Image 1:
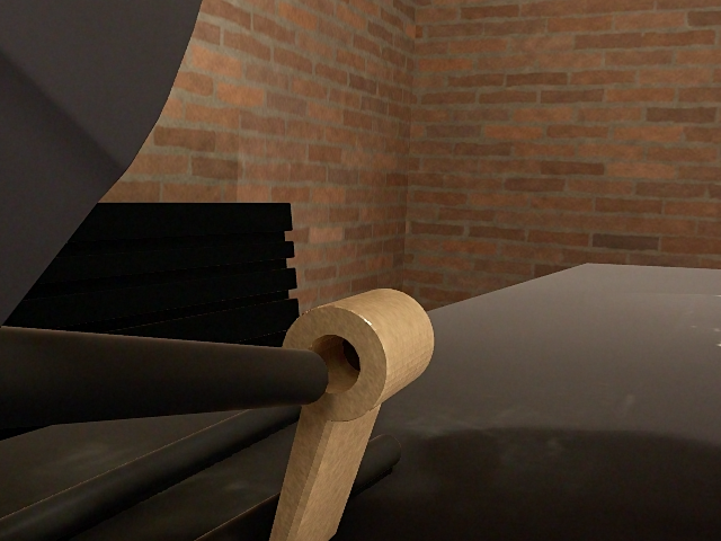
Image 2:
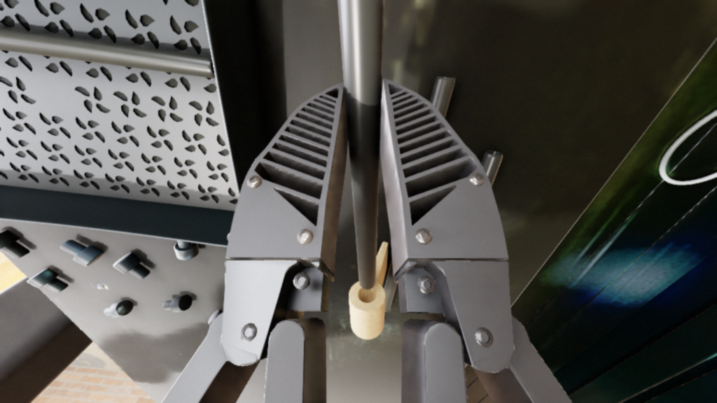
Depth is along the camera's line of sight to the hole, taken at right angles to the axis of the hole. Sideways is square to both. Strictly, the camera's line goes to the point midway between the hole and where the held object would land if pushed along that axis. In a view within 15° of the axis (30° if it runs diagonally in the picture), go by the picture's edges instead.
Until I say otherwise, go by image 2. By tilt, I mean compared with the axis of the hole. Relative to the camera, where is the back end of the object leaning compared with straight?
Toward the camera
